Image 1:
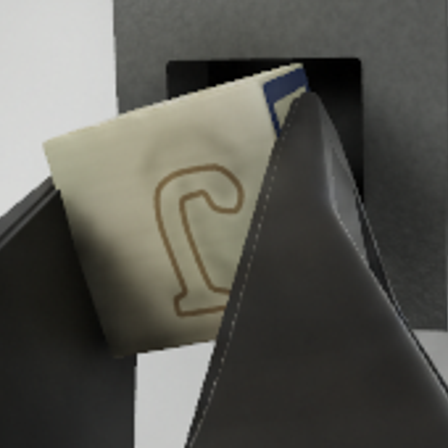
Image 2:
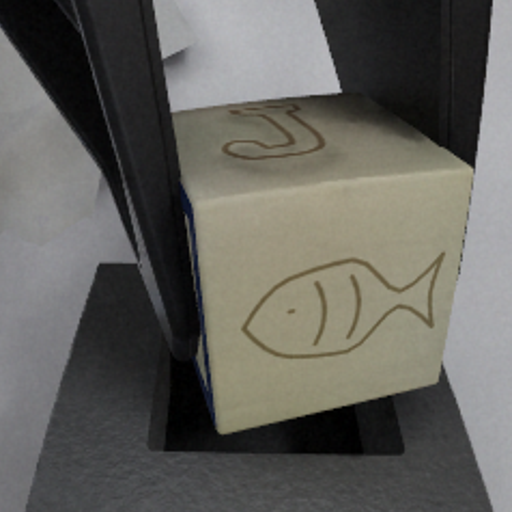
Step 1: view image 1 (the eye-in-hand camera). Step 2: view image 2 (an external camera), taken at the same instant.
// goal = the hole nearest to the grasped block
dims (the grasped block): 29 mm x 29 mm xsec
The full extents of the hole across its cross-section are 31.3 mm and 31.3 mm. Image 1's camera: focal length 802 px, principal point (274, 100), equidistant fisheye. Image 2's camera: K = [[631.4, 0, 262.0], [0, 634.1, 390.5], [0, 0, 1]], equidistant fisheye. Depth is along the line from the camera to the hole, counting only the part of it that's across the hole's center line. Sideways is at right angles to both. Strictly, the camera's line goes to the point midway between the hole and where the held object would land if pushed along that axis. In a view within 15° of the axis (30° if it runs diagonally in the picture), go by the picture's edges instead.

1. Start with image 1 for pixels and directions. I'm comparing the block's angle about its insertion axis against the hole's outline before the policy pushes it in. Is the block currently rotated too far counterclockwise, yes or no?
Yes.
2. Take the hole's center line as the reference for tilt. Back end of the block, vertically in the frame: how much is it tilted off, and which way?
3°, down
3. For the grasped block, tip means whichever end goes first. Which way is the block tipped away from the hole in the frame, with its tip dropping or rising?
rising
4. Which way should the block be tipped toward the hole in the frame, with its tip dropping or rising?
dropping
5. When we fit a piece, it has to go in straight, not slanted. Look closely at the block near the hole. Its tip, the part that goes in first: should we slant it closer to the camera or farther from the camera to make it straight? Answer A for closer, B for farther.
A
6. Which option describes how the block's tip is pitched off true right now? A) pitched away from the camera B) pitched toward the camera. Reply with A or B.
A
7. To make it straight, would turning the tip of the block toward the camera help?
Yes
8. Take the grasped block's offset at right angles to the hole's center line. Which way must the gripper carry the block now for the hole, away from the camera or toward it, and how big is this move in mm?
Toward the camera, 3.9 mm.
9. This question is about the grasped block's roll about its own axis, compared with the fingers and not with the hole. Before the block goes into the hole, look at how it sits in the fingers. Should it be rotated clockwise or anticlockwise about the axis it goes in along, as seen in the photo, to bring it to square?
It should be rotated clockwise.
